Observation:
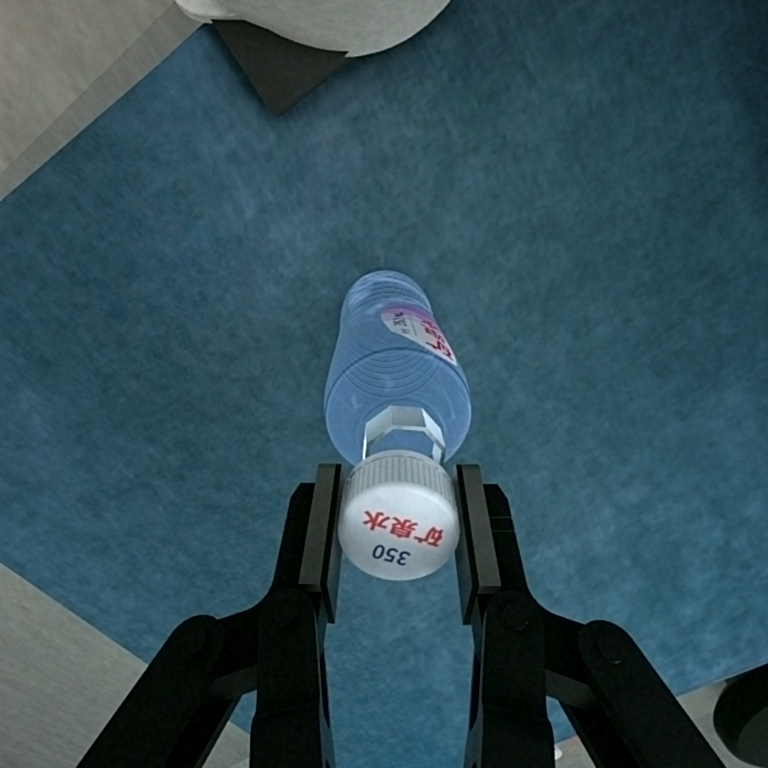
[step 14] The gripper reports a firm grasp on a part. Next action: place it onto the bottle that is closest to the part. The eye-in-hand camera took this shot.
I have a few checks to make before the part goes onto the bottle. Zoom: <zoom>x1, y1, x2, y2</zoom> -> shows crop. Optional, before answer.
<zoom>300, 400, 520, 620</zoom>
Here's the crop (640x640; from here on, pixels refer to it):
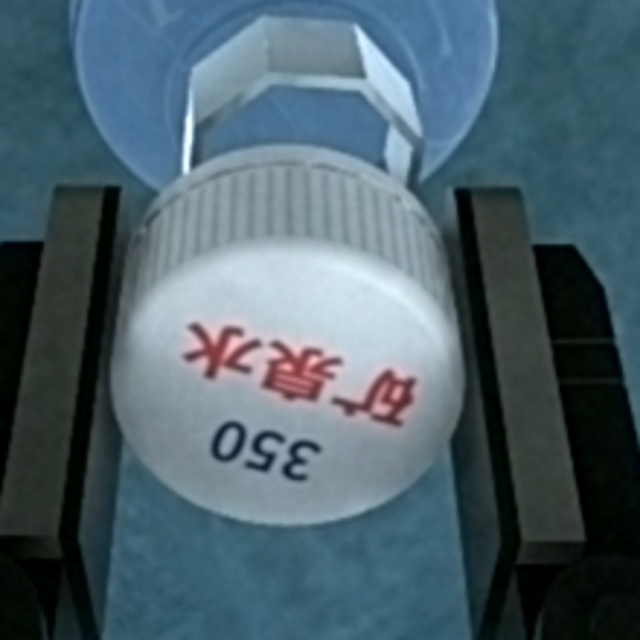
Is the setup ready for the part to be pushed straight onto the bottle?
No. Swing the part's tail end 3° right, pivoting on its leading end. Move the part 3.1 mm right and 3.1 mm towards the camera. Then push it straight on.
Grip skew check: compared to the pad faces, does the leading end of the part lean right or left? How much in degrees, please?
0°
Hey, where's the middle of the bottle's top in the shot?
[303, 176]
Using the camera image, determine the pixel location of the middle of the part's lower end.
[286, 282]
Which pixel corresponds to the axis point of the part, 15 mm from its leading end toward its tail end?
[286, 383]
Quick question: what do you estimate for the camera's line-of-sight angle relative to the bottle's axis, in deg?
34°
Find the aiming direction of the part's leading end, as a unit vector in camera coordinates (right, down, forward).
[0.02, -0.39, 0.92]
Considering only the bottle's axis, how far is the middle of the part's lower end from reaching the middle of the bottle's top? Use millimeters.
13.9 mm
